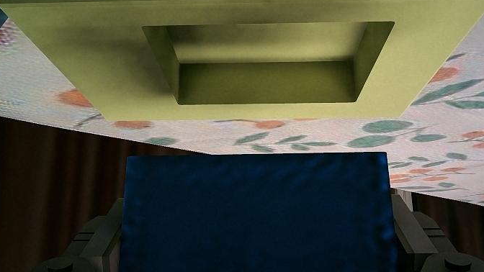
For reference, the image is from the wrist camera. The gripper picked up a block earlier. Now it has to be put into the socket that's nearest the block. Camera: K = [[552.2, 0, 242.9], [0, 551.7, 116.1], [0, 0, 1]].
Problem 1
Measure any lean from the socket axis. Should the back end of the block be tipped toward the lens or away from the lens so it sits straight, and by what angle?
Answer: Away from the lens, 5°
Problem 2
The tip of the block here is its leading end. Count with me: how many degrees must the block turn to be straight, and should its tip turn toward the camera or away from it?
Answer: 5 degrees, toward the camera.
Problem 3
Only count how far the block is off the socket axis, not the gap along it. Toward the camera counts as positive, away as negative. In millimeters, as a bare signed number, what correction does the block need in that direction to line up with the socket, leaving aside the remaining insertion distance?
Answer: 3.0
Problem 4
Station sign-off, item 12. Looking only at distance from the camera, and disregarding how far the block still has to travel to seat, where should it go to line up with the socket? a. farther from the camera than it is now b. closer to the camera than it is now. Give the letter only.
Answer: b
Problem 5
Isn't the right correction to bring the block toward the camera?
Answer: Yes
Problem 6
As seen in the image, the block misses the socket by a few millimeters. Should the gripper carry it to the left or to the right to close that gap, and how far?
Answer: To the right, 3.2 mm
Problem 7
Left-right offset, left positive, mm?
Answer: 3.2 mm
